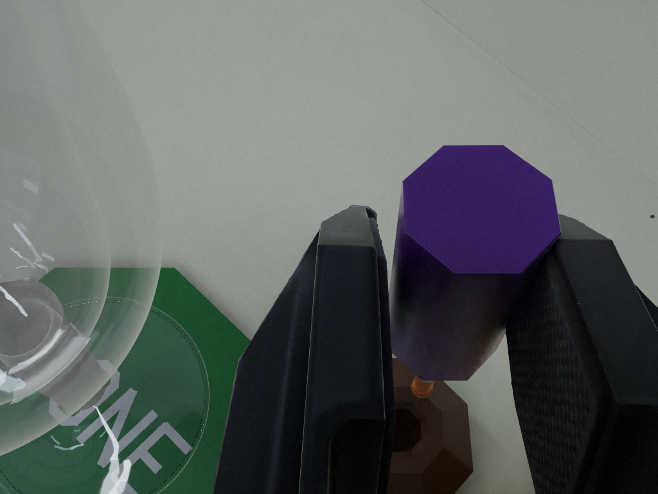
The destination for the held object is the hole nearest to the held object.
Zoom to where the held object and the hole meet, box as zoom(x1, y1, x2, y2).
zoom(330, 334, 490, 494)
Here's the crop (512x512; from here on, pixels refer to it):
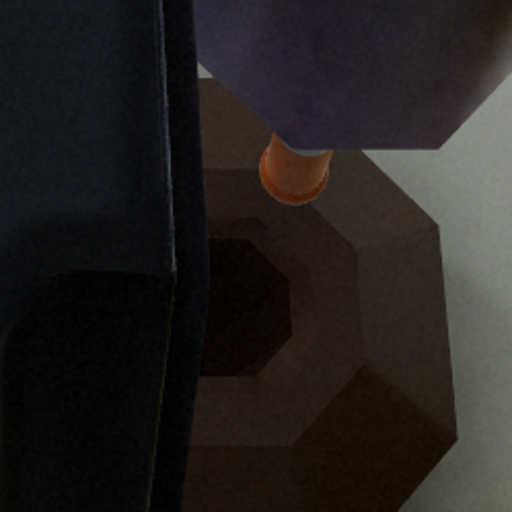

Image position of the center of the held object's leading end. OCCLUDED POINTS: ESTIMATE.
[290, 179]

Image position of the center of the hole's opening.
[228, 303]

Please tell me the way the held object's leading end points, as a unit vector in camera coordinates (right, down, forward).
[0.03, 0.47, 0.88]

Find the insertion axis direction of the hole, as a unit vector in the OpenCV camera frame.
[-0.10, 0.41, 0.90]

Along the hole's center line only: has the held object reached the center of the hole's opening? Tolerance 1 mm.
no

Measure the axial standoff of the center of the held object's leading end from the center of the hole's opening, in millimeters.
32.2 mm

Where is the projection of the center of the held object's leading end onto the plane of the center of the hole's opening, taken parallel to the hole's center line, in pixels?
[200, 266]

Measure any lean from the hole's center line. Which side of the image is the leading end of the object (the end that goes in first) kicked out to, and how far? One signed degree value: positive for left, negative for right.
-8°

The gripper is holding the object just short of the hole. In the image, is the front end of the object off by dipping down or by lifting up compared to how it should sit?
down

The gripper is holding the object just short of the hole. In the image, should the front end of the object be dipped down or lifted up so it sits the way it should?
up

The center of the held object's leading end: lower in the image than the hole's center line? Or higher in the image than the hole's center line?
higher

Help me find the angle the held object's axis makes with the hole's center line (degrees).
8 degrees
